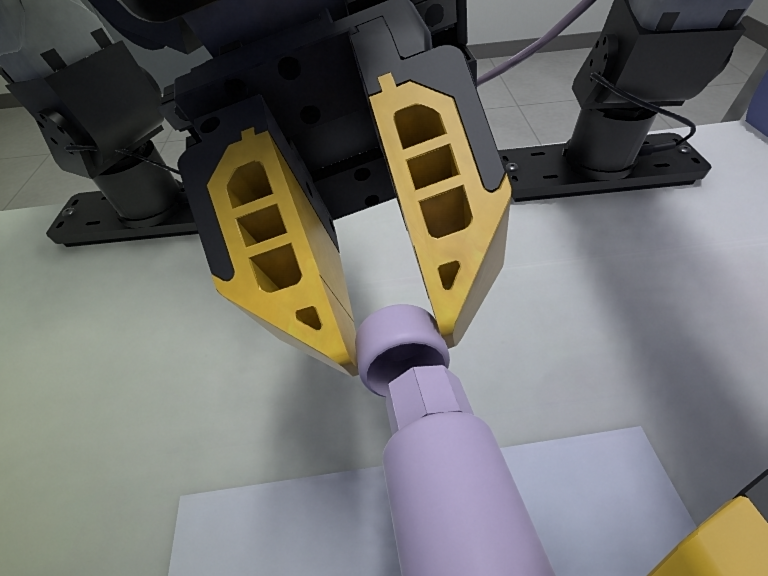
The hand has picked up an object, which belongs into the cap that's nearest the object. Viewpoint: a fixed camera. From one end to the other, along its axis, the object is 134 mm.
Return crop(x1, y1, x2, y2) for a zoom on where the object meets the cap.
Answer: crop(230, 166, 640, 576)
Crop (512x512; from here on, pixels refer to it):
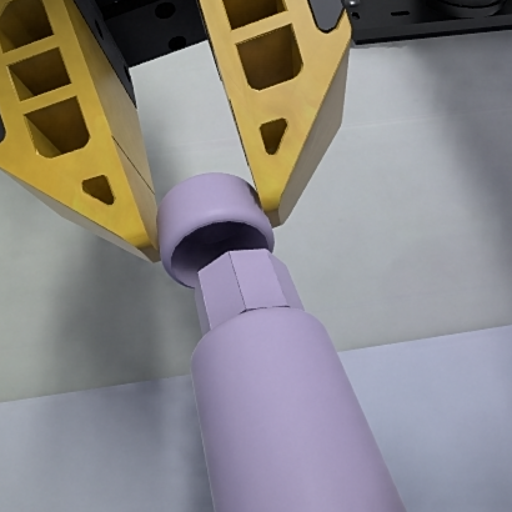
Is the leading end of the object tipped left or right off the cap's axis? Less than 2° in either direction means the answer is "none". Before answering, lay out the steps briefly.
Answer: Leading end at (240, 281)
30 mm back along its center line: (298, 472)
If it were straight, that would be at (295, 473)
The difference has a component of 3.7 px right
At about 7.99 px/mm, that's 3.7 / 7.99 = 0.5 mm
Its tail end leans asin(0.5 / 30) = 1° that way, so its leading end points left
=> none
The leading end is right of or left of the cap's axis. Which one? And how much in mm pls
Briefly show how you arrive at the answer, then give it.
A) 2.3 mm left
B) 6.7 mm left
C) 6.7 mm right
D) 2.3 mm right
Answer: Leading end at (240, 281), cap at (220, 257)
Gap along the axis ≈ 5.9 mm
Pushed straight in, it lands at (232, 255)
Its miss has a component of 12.7 px right
Scale that way ≈ 5.43 px/mm
Offset = 12.7 / 5.43 = 2.3 mm
=> D
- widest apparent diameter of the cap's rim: 99 px
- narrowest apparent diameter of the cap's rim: 65 px
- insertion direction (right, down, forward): [-0.15, -0.59, 0.79]
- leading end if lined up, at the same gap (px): (226, 282)
